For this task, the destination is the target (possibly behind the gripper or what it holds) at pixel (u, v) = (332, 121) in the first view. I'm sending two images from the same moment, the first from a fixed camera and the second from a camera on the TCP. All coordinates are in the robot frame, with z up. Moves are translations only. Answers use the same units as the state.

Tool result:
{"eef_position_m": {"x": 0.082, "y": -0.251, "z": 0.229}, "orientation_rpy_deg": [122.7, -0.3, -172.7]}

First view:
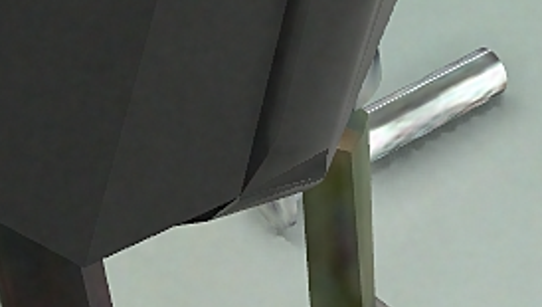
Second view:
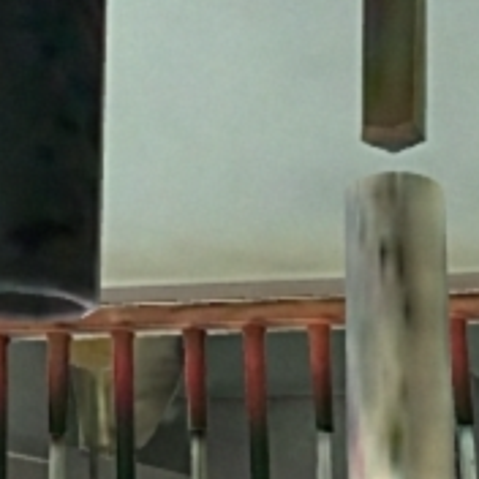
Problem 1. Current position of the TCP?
{"x": 0.082, "y": -0.251, "z": 0.229}
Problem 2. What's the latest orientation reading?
[122.7, -0.3, -172.7]
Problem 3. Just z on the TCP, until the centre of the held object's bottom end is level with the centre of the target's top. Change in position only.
{"x": 0.000, "y": 0.000, "z": -0.007}
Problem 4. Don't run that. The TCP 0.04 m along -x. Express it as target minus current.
{"x": -0.040, "y": 0.000, "z": 0.000}
